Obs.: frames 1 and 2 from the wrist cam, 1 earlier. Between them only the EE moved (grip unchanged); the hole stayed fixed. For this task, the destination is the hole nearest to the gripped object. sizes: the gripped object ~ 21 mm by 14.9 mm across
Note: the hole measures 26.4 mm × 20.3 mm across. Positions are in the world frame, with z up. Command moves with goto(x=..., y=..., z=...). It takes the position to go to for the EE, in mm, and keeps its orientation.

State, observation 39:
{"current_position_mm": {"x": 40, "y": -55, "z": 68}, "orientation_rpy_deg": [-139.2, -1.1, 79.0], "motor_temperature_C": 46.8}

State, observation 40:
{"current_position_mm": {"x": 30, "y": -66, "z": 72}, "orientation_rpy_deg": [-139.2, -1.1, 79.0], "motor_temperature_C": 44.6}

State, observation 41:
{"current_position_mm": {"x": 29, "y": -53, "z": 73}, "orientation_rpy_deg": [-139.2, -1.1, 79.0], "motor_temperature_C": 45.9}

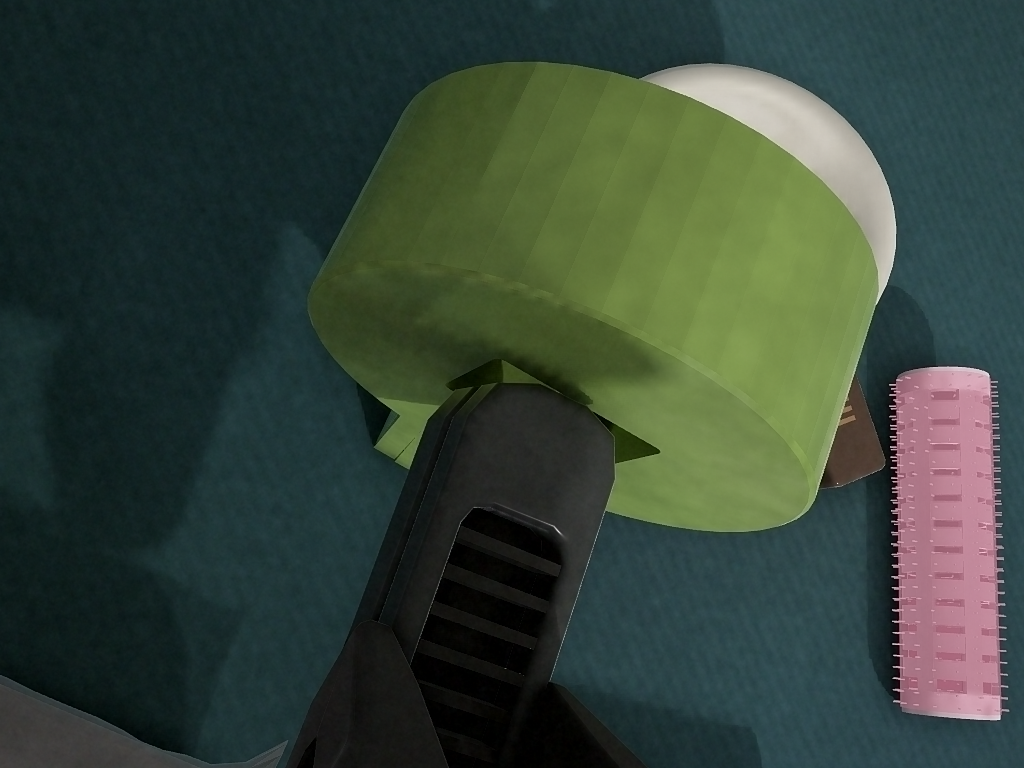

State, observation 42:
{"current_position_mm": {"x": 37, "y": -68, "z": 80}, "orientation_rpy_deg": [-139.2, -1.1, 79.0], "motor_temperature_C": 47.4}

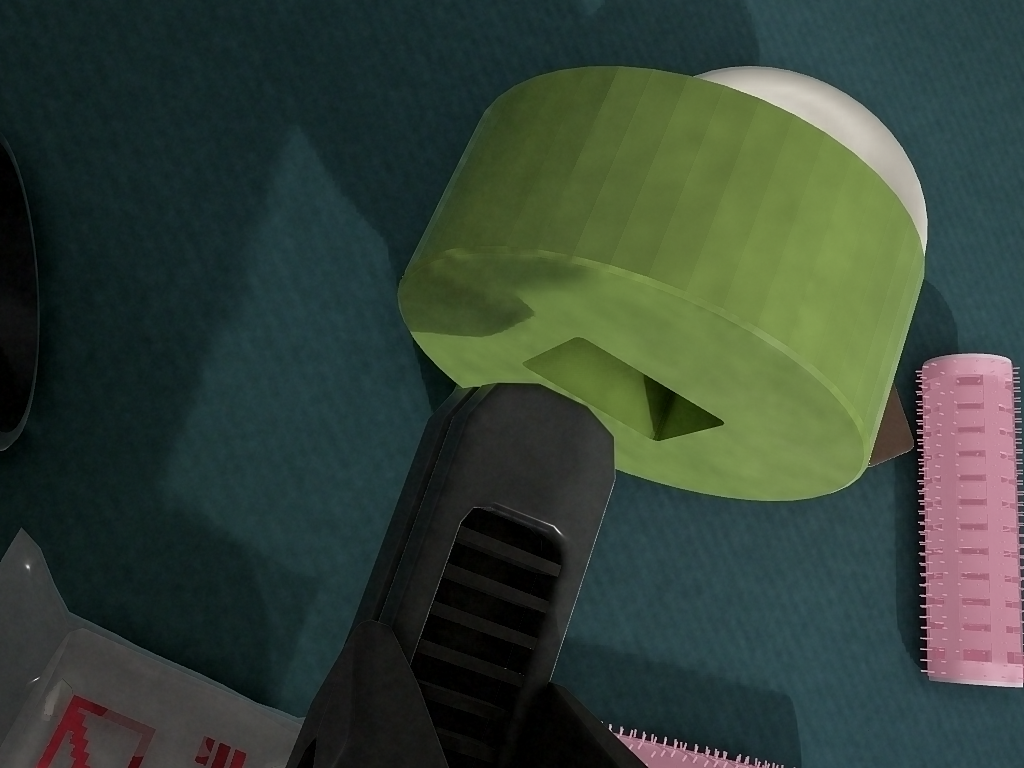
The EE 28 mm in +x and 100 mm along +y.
goto(x=65, y=32, z=80)
